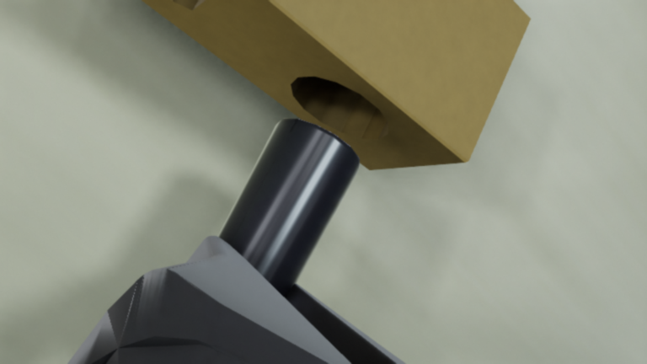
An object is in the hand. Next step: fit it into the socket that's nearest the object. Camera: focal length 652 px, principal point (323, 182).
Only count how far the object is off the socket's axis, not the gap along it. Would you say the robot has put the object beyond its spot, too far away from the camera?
No
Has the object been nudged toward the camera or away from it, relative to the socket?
Toward it
